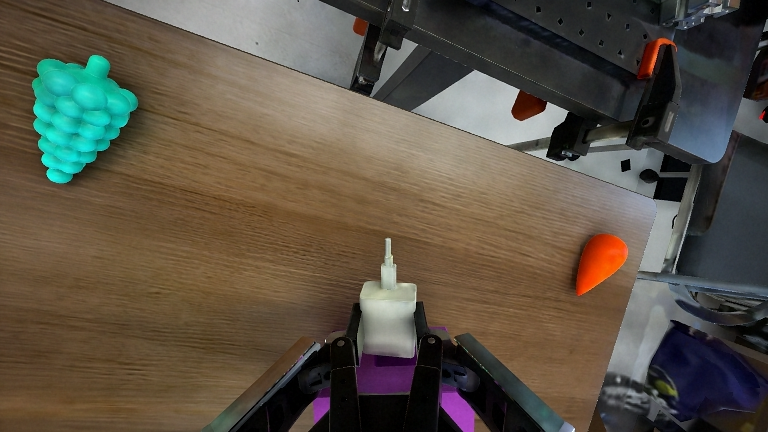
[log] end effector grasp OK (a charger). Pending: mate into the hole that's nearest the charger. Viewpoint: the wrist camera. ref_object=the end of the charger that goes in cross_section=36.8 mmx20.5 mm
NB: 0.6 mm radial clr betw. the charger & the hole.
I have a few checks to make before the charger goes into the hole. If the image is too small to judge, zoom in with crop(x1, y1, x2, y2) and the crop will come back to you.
crop(310, 230, 510, 430)
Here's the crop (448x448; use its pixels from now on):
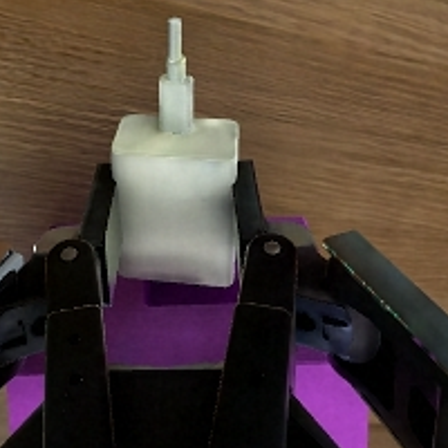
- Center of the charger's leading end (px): (178, 278)
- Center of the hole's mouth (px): (199, 283)
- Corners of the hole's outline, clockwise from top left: (143, 265), (251, 261), (261, 302), (142, 306)
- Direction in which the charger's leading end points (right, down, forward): [0.02, 0.93, 0.36]
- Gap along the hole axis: 2.7 mm
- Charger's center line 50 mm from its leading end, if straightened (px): (175, 135)
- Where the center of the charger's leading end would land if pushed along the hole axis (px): (179, 286)

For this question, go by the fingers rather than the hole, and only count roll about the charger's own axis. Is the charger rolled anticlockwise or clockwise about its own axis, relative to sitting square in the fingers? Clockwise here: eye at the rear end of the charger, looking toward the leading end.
Clockwise

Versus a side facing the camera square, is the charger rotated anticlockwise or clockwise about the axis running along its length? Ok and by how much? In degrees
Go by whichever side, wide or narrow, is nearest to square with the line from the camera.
Clockwise, 8 deg

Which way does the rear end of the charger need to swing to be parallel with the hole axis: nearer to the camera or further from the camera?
Further

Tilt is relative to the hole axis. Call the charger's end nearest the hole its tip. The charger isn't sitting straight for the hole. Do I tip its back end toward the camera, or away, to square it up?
Away

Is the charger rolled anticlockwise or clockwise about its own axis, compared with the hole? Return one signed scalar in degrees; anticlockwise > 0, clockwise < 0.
-10

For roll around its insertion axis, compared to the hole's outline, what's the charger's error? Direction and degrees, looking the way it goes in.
Clockwise 10°

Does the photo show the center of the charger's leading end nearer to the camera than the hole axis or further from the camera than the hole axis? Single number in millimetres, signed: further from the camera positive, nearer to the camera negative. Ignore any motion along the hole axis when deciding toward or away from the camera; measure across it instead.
-1.7
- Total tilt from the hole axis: 13 deg
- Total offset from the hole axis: 7.1 mm
